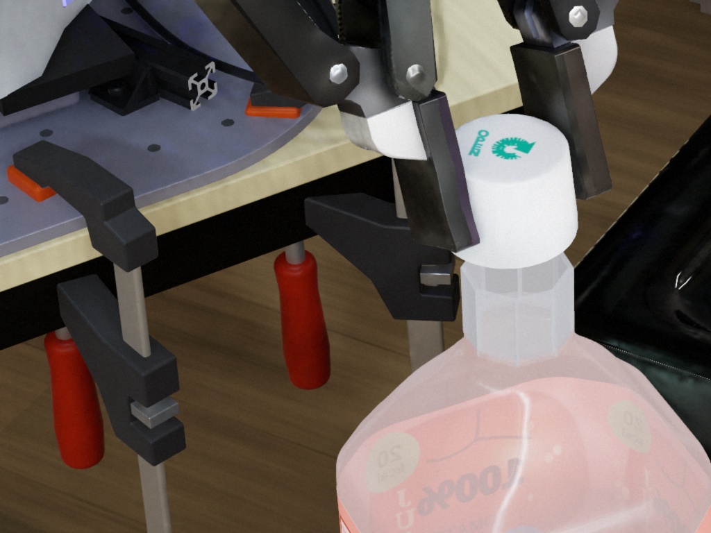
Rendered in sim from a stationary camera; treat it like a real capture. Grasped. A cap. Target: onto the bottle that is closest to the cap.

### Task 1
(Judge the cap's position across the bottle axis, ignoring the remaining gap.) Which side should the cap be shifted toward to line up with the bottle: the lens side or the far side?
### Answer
the far side
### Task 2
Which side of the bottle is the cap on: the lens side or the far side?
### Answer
the lens side
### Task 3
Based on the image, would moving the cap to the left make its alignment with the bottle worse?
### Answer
Yes
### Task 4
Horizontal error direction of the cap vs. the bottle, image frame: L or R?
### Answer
L
